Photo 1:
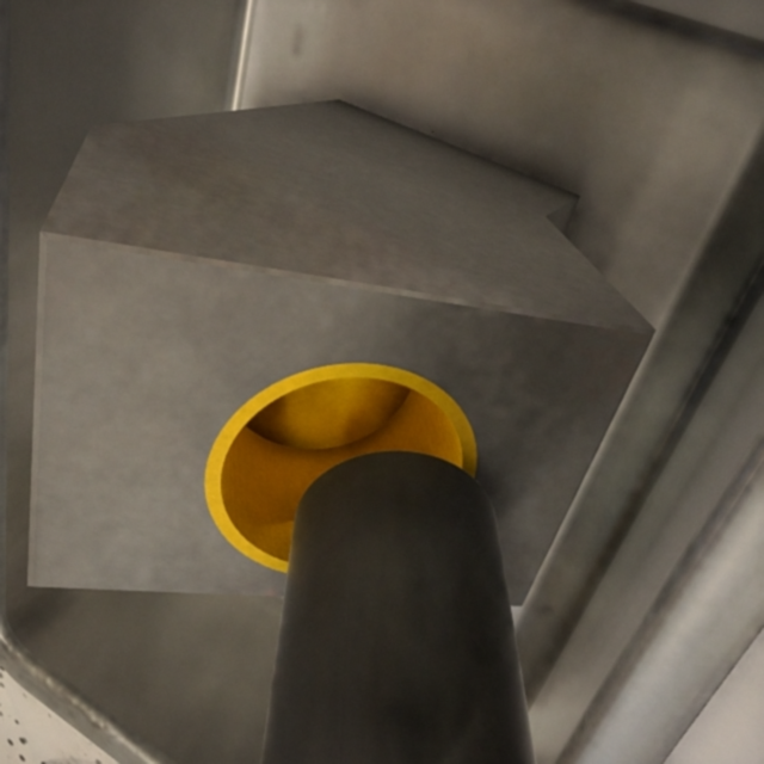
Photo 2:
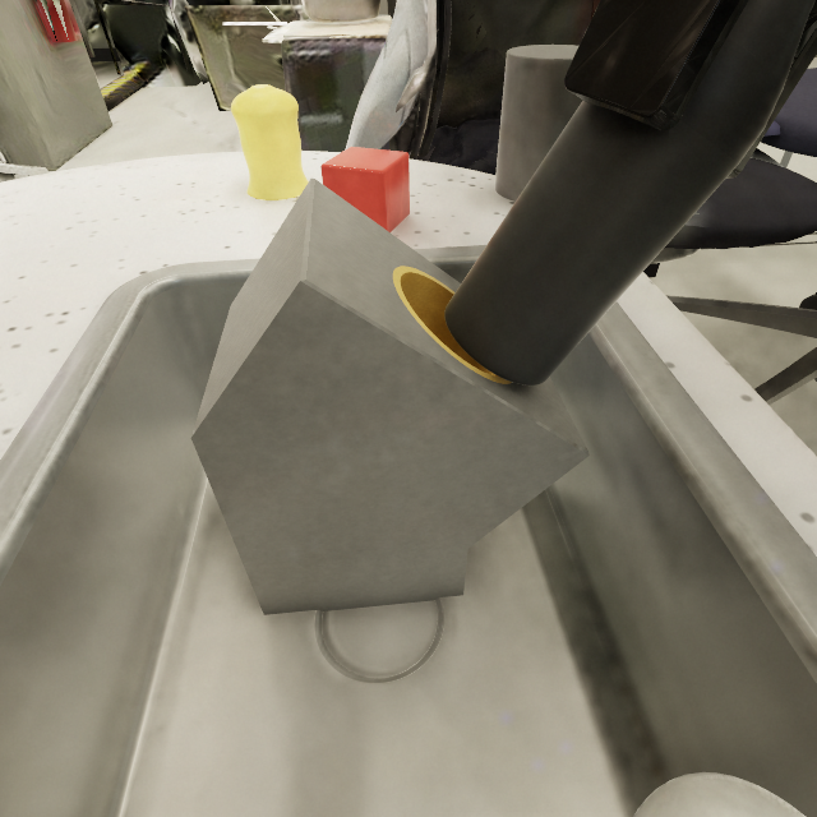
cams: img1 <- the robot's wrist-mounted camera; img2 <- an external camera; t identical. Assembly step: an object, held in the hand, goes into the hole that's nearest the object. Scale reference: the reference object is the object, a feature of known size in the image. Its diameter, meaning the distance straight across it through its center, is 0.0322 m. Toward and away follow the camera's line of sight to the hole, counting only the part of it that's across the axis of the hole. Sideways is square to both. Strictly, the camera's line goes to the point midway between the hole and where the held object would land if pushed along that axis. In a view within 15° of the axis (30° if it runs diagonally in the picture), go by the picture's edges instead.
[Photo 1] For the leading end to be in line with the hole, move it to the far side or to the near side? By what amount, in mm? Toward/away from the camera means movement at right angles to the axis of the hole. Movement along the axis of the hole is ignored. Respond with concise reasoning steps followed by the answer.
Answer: Photo 1: leading end at (395, 525), hole at (344, 480)
Photo 2: leading end at (495, 343), hole at (457, 322)
Let g be the gap along the axis, d the offset away from photo 1's camera, and s the offset to the right in photo 1
s ≈ 6.0 mm
In photo 1 it looks 8.8 mm out along the axis: 0.65 g + 0.76 d - 0.03 s = 8.8
In photo 2 it looks 2.8 mm out along the axis: 0.96 g - 0.17 d + 0.24 s = 2.8
Solving: g = 3.0 mm, d = 9.2 mm
Answer: near side, 9.2 mm

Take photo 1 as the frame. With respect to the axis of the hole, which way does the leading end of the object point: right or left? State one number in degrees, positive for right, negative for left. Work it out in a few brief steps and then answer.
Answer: Leading end at (395, 525)
30 mm back along its center line: (397, 689)
If it were straight, that would be at (439, 685)
The difference has a component of 42.4 px left
At about 7.77 px/mm, that's 42.4 / 7.77 = 5.5 mm
Its tail end leans asin(5.5 / 30) = 11° that way, so its leading end points right
Answer: +11
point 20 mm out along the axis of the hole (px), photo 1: (365, 574)
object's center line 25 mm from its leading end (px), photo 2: (556, 264)
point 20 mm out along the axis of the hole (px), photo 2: (510, 265)
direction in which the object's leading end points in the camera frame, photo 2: [-0.47, 0.67, 0.58]
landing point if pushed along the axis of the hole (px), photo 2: (487, 351)
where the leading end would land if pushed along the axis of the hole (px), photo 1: (391, 512)

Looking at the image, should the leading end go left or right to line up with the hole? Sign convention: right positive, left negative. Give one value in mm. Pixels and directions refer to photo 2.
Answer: -11.0

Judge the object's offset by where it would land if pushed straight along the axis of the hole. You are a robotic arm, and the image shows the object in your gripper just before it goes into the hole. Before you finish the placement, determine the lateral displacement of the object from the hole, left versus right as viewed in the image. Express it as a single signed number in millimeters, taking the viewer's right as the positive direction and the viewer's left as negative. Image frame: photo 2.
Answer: +11.0 mm
